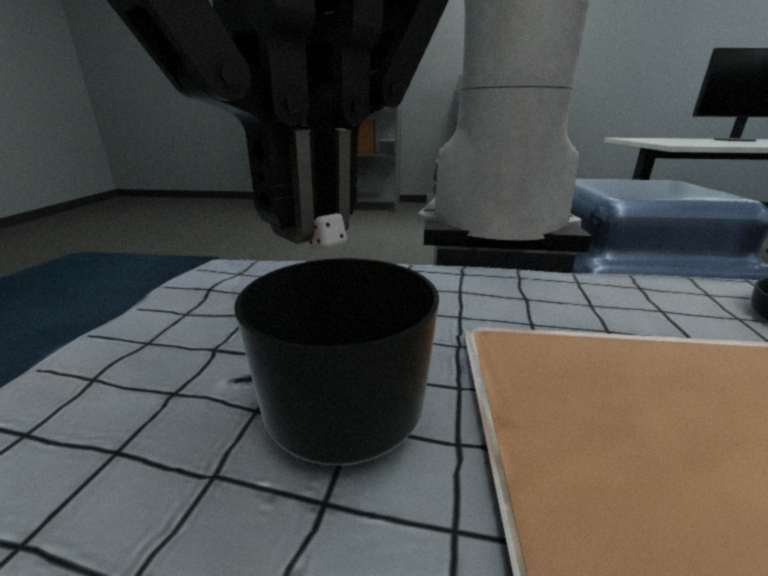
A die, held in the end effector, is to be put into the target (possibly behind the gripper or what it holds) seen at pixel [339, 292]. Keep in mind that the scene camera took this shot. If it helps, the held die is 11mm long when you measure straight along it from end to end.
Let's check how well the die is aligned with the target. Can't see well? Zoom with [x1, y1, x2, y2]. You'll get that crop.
[130, 50, 500, 420]
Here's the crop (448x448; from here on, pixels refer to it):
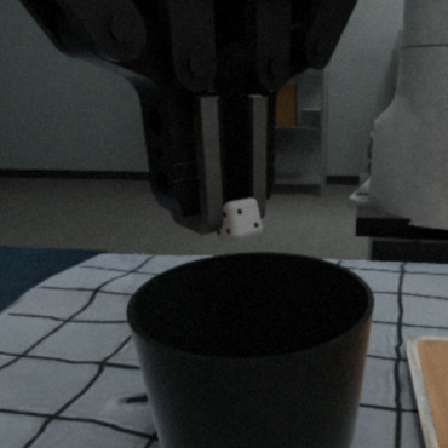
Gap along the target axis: 18 mm
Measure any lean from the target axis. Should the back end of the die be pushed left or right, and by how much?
Right, 9°
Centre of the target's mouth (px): [253, 294]
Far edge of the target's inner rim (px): [250, 254]
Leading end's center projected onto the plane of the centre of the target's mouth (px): [243, 290]
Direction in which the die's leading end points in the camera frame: [0.18, 0.96, 0.24]
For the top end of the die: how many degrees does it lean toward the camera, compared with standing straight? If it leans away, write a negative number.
-12°
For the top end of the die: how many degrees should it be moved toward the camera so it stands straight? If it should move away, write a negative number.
+12°
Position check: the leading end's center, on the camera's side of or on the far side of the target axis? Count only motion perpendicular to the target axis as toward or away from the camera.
Far side
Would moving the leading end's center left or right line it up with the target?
Right
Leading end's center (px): [240, 238]
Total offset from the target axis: 4 mm
